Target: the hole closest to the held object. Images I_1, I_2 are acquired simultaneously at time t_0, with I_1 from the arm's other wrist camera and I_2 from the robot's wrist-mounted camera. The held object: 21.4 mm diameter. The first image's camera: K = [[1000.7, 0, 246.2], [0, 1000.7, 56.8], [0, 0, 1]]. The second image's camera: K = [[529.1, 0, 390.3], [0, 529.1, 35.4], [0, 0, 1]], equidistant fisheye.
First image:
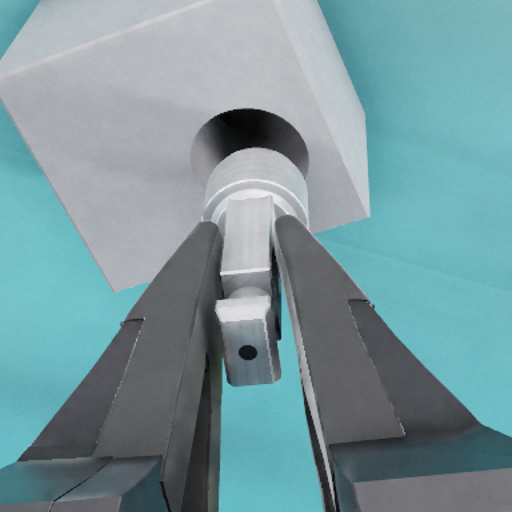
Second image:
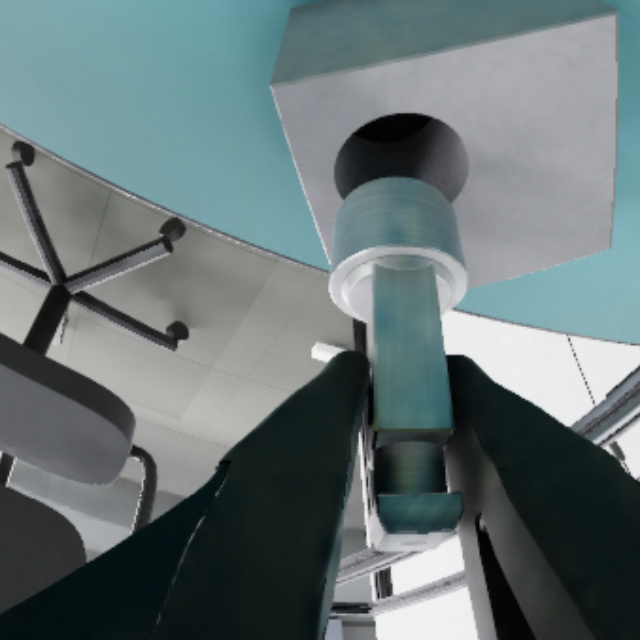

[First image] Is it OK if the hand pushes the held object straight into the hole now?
Not yet. Swing the held object's rear end 6° away from the camera, pivoting on its leading end. Shift the held object 3 mm left. Then push it straight in.

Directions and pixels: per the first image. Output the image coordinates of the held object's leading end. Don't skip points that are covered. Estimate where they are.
(257, 188)

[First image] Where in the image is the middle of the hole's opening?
(249, 160)

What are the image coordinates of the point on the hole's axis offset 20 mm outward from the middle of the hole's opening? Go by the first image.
(241, 211)

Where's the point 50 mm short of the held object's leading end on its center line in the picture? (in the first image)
(249, 330)

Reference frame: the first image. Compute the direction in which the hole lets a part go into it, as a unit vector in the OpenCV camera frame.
[0.08, -0.44, 0.89]

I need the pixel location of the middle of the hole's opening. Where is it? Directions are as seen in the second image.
(402, 172)

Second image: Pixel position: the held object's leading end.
(394, 217)

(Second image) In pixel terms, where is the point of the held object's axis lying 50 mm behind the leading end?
(410, 498)

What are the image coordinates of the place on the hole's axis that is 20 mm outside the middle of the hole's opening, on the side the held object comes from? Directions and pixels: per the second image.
(416, 239)

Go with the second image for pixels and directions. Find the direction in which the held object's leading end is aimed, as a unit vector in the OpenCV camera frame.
[-0.03, -0.42, 0.91]

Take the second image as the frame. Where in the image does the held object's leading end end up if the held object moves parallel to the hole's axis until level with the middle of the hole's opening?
(388, 176)

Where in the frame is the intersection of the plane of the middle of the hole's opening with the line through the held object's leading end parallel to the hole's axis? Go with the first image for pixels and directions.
(261, 156)

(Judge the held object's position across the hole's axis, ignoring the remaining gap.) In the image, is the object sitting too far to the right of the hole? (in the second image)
No

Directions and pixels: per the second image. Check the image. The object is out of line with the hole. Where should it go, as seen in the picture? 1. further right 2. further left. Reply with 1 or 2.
1

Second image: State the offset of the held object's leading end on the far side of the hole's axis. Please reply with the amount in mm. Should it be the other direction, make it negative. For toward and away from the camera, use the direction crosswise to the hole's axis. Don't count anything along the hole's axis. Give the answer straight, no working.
0

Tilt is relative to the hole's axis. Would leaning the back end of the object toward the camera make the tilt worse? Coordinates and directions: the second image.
No

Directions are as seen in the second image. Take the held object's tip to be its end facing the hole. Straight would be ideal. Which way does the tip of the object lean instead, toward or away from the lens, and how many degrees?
Toward the lens, 4°
